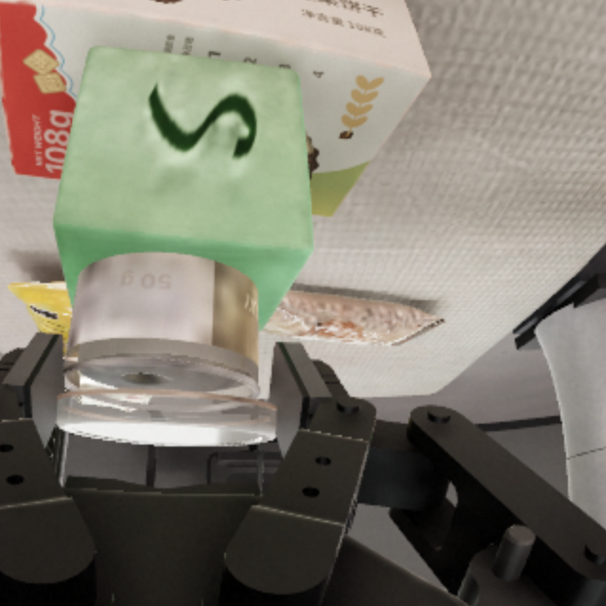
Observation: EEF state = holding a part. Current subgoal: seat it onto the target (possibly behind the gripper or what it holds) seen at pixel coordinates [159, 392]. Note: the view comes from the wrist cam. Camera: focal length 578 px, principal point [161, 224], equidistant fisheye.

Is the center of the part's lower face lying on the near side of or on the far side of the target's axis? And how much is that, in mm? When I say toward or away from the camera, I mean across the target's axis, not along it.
Hard to tell from this view: probably between 13 mm to the near side and 1 mm to the near side. I'd look again from closer, or from another side.

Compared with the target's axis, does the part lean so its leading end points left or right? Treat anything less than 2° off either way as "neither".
neither

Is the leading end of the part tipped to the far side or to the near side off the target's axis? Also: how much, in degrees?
Near side, 3°

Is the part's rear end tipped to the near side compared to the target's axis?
No
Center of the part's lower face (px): [167, 409]
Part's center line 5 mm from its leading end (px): [166, 426]
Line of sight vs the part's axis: 82°
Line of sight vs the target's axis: 77°
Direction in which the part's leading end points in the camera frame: [0.06, -0.89, 0.45]
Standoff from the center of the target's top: 6 mm
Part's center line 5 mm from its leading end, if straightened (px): [166, 426]
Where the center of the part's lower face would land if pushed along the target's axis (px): [169, 388]
